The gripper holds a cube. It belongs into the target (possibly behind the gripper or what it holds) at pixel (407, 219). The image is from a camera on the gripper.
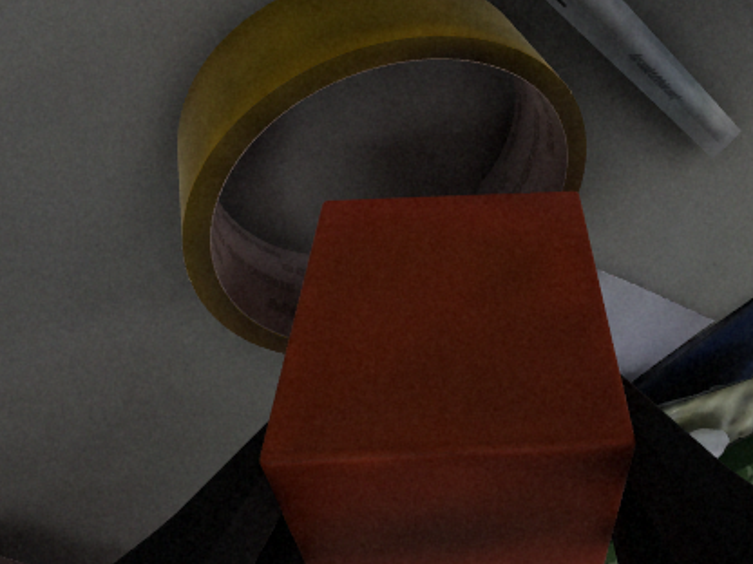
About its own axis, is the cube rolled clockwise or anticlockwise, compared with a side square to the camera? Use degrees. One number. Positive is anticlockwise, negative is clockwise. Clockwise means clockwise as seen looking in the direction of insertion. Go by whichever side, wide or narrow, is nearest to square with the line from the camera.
1
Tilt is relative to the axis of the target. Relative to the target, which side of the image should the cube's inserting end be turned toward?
Left
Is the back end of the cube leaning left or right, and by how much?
Left, 19°
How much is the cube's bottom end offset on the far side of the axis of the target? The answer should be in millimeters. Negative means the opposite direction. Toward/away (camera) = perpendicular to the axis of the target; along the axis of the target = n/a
11.6
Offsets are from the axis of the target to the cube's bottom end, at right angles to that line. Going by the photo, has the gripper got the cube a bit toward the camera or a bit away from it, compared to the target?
A bit away from the camera, 11.6 mm.
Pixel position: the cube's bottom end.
(455, 281)
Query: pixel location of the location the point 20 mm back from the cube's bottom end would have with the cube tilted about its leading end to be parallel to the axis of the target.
(492, 359)
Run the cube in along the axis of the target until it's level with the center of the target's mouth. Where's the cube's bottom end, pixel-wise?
(437, 245)
